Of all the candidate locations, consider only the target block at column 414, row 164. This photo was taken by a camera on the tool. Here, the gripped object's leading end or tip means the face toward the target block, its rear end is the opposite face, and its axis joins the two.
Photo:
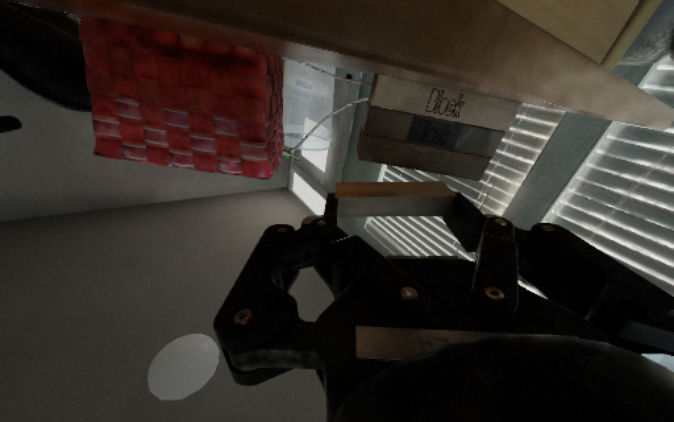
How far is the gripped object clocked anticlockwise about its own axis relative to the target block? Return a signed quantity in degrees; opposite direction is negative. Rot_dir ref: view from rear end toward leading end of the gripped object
-0.3
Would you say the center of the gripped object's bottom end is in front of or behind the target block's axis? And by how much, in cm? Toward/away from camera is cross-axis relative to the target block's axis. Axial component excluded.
Unclear from this view: somewhere between 1.70 cm in front and 0.40 cm in front. A closer look or another angle would help.
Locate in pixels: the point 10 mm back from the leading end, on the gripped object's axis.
[390, 202]
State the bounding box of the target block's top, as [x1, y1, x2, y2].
[356, 148, 480, 182]
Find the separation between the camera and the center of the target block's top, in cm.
16.3 cm
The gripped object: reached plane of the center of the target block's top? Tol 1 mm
No
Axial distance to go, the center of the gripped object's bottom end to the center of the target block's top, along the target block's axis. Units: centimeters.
1.76 cm
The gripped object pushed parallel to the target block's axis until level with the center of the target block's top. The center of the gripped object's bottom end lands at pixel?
[400, 162]
